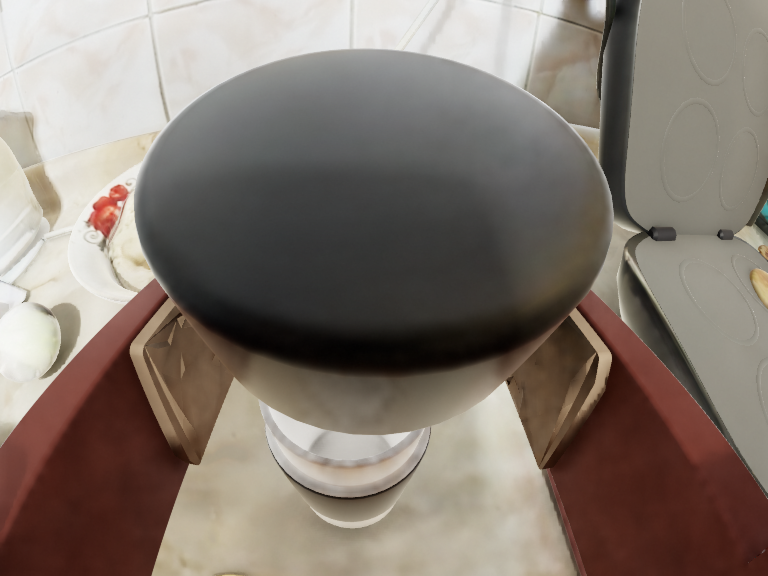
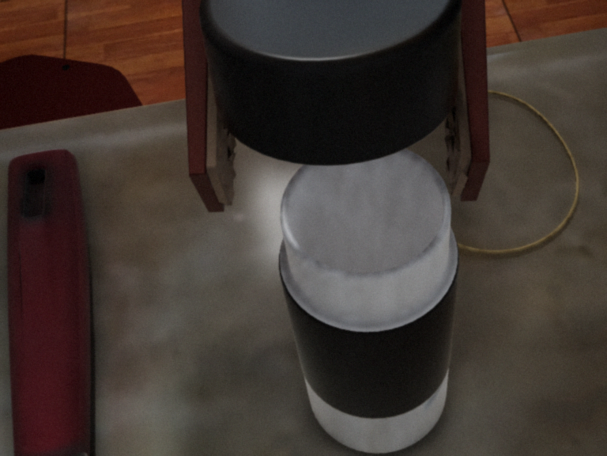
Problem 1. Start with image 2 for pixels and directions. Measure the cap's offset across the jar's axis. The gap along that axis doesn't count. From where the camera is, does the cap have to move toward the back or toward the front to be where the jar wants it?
front
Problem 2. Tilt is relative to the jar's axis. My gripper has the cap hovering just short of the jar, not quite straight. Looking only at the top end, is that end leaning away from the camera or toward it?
Away from the camera.
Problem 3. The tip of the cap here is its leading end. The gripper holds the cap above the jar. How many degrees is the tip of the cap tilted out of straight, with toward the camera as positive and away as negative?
+10.1°
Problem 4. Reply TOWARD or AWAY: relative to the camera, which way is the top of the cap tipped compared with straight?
AWAY
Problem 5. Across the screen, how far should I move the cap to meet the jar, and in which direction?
5 mm to the right
